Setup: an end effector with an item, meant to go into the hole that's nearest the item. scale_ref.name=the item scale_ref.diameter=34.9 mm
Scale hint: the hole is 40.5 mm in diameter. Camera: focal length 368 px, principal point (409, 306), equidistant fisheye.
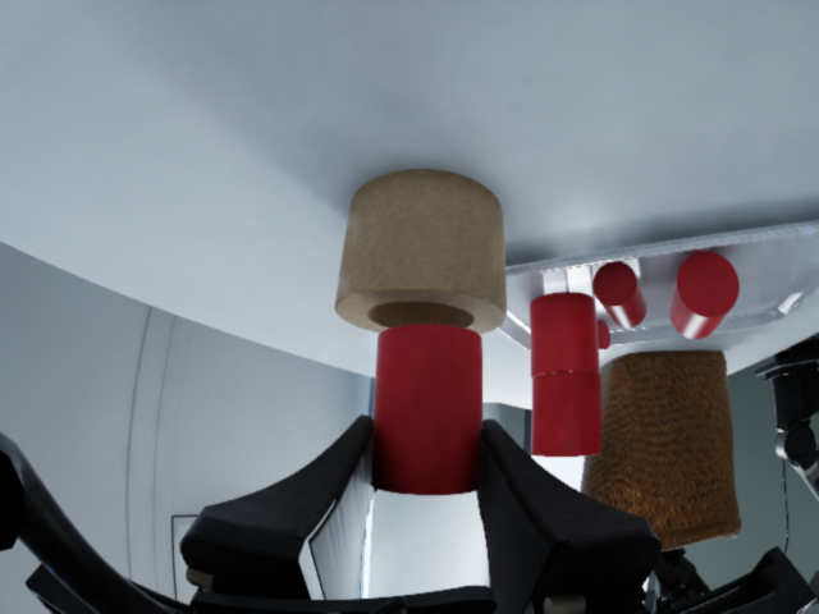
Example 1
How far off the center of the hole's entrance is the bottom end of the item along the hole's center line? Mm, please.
10 mm
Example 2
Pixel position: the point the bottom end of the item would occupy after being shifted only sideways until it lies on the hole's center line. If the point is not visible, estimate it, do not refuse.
(418, 346)
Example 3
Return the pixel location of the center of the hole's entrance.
(420, 319)
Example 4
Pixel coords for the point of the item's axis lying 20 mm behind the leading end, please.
(428, 398)
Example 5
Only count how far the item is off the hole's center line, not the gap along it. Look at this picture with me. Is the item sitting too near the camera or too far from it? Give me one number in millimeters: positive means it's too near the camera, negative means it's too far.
+13 mm
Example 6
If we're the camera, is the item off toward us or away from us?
toward us
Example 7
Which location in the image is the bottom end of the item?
(429, 338)
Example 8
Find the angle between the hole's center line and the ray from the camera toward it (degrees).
74
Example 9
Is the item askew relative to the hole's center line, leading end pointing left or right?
left
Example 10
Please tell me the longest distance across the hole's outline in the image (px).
107
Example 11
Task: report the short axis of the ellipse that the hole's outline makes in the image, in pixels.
31
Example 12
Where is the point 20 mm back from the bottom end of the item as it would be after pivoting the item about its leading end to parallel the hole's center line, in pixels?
(426, 398)
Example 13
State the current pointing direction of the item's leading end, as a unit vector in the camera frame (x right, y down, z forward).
[0.03, -0.94, 0.33]
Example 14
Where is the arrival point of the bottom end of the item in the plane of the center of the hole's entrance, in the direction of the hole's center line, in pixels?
(431, 309)
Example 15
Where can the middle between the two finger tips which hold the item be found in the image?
(426, 443)
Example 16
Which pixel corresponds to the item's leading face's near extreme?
(431, 323)
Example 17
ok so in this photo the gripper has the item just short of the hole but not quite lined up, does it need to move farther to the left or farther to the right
farther to the left
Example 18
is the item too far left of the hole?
no
